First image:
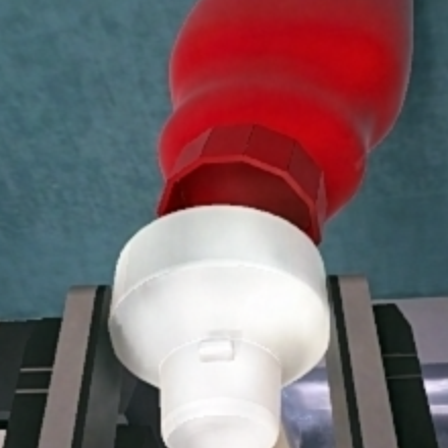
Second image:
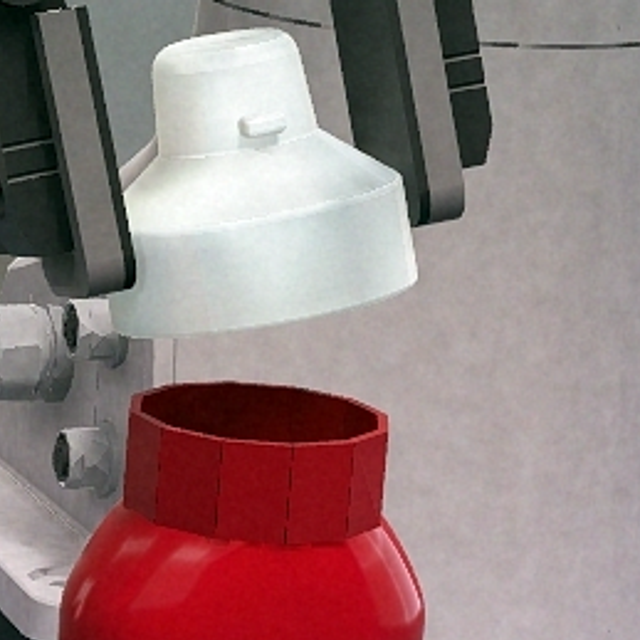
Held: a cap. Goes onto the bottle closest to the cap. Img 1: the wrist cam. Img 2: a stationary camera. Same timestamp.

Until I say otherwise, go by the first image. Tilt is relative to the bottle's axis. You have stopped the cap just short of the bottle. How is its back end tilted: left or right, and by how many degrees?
Right, 14°
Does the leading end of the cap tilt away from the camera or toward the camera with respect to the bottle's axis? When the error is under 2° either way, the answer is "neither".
Toward
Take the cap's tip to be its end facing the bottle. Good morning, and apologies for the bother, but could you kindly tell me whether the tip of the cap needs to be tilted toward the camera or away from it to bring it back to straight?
Away
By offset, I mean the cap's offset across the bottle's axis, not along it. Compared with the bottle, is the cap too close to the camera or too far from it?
Too far
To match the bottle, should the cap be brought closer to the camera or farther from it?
Closer
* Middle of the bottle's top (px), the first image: [238, 226]
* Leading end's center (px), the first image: [220, 279]
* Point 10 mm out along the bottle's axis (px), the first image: [228, 255]
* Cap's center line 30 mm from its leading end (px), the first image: [220, 412]
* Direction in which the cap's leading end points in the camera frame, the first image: [-0.02, -0.70, 0.72]
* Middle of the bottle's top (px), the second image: [259, 412]
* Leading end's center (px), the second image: [265, 305]
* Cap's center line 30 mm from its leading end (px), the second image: [229, 84]
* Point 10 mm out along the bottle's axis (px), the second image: [264, 340]
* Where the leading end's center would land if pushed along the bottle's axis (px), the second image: [257, 407]
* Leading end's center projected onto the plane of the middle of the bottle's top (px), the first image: [234, 236]
